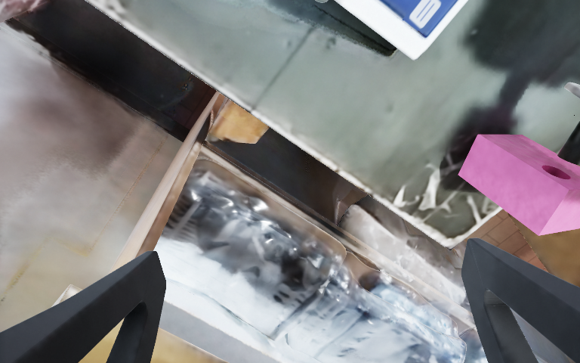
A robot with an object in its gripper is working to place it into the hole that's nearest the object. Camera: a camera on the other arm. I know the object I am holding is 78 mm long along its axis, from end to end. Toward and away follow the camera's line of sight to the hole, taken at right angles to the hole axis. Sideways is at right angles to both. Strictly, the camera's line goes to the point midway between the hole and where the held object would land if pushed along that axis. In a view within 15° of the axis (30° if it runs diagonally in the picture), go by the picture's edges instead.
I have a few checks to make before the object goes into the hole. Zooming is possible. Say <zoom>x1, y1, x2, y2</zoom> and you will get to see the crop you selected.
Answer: <zoom>480, 130, 580, 230</zoom>
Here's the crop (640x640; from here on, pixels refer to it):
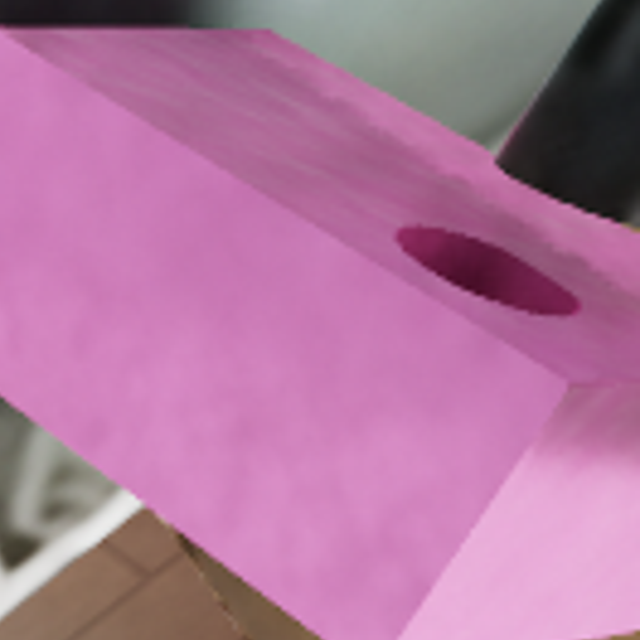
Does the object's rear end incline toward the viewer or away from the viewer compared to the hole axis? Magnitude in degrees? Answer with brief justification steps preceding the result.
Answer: If it were straight, the object would be seen about 75° from end-on
It's seen about 79° from end-on
Its rear end leans 79 - 75 = 4° away from the viewer, so its leading end points toward the viewer
So: away, 4°
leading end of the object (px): (574, 195)
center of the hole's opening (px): (486, 270)
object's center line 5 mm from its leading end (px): (602, 153)
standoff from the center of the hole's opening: 10.8 mm
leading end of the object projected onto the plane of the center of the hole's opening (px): (517, 281)
